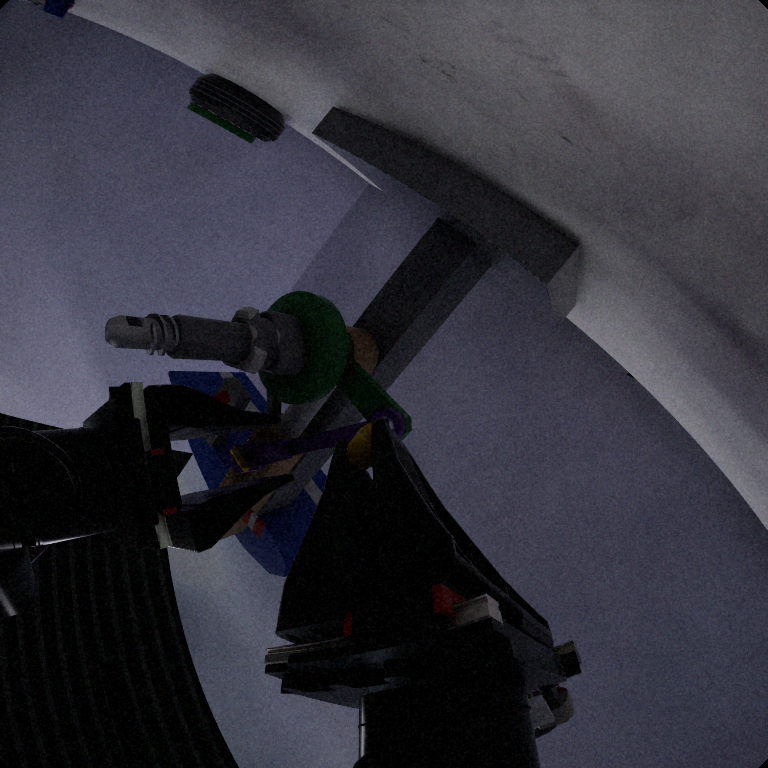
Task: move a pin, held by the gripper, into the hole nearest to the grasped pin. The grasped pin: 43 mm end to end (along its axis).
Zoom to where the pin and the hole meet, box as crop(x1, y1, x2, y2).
crop(340, 370, 440, 470)
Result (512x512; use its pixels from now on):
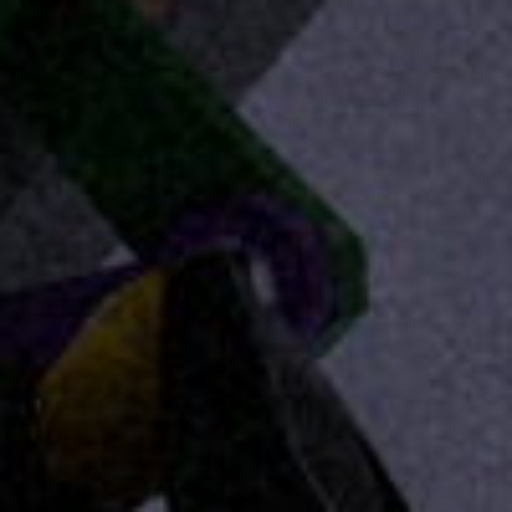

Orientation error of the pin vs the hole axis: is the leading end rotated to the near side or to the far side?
far side

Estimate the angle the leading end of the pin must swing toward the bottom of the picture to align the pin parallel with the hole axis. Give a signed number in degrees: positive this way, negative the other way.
+17
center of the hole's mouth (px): (228, 288)
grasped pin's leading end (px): (222, 261)
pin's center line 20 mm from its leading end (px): (177, 331)
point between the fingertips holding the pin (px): (204, 409)
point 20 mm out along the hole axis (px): (126, 308)
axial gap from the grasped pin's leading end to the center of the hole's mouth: 2 mm
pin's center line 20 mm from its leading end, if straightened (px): (117, 278)
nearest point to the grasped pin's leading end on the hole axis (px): (218, 290)
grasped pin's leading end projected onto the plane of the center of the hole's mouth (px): (232, 259)
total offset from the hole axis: 3 mm
